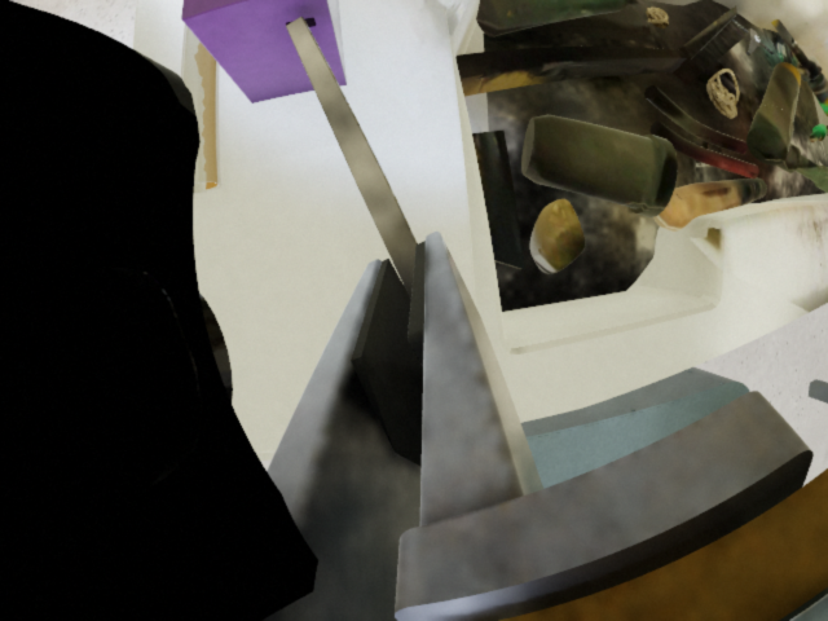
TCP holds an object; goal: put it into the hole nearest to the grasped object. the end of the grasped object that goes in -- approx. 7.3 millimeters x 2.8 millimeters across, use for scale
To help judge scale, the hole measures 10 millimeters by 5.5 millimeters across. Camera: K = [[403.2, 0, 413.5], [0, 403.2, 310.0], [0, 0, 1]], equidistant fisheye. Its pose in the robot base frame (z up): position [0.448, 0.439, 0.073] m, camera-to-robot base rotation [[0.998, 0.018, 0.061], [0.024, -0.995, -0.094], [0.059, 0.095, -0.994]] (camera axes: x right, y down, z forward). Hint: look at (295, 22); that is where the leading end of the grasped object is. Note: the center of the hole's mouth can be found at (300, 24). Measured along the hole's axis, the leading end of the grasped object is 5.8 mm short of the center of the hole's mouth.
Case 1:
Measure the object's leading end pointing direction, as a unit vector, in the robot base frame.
[-0.44, 0.90, 0.00]
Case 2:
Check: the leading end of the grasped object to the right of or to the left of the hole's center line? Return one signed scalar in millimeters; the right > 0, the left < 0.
-1.9
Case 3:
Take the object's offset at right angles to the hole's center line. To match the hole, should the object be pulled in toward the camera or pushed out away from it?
Pushed out
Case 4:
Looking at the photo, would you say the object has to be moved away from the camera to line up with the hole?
Yes
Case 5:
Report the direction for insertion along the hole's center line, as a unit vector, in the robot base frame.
[-0.16, 0.99, 0.00]
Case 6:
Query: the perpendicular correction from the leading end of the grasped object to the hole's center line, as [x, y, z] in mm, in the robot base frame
[0.3, 0.0, -9.4]
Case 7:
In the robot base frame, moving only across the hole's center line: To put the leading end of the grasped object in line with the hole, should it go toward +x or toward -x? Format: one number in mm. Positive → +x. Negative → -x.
0.3
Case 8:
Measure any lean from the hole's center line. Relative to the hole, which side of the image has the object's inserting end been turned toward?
Left
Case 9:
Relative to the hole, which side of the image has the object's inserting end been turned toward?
Left
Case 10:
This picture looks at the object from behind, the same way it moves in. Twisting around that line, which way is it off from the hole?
Counterclockwise.
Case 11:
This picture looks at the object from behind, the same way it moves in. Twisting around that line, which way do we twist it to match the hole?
Clockwise.
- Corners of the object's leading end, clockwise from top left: (285, 25), (301, 15), (305, 19), (288, 29)
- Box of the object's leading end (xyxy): [285, 15, 305, 29]
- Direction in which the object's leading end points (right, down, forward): [-0.42, -0.90, -0.11]
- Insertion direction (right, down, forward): [-0.13, -0.99, -0.10]
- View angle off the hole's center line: 53.6°
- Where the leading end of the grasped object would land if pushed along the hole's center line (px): (294, 9)
